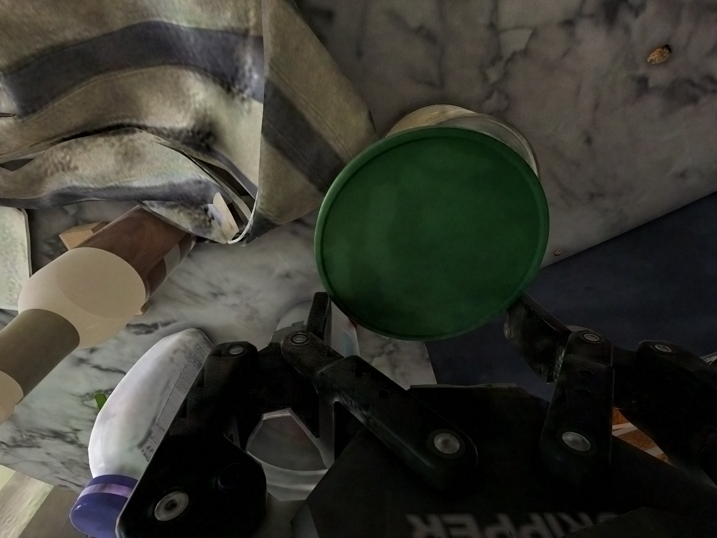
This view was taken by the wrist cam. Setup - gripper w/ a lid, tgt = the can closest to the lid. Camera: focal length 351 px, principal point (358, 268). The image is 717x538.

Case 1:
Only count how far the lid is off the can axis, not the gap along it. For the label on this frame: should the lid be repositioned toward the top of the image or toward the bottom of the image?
Top
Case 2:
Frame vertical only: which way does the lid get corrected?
Toward the top
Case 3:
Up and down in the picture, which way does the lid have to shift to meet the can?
Up
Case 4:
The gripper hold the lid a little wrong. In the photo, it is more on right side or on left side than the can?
Left side
